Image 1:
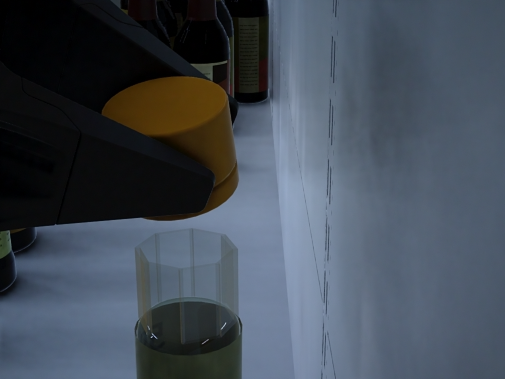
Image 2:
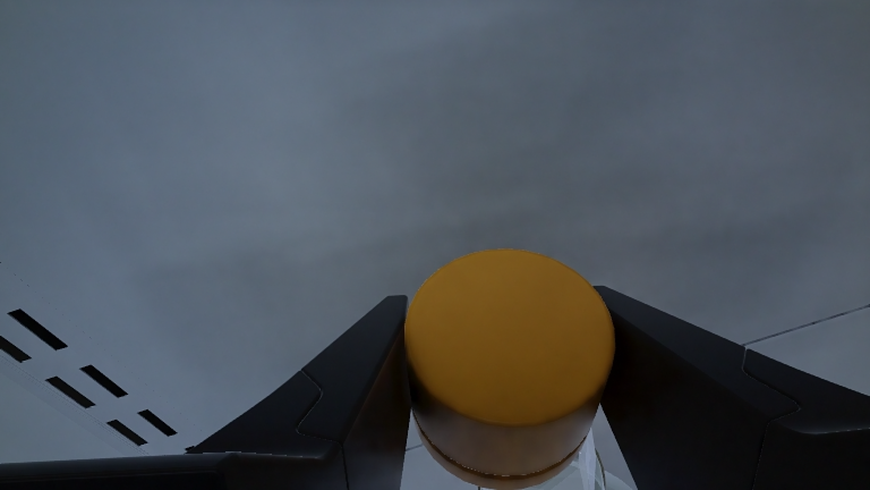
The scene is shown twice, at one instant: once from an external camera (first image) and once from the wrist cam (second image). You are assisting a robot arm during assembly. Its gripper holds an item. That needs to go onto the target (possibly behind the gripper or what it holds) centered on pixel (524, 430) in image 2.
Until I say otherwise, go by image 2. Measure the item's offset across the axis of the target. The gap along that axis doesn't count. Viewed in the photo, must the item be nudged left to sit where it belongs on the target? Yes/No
No

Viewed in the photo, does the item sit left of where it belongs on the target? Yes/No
Yes

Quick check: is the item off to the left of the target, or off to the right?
It's off to the left.

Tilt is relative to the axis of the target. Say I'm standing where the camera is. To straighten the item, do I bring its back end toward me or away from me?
Away

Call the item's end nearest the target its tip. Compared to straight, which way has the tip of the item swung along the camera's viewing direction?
Away from the camera

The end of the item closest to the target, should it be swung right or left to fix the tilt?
It should be swung right.

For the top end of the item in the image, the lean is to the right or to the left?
right

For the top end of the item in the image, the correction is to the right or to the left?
left

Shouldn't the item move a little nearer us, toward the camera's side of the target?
No

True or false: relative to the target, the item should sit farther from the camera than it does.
True

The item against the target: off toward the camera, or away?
toward the camera
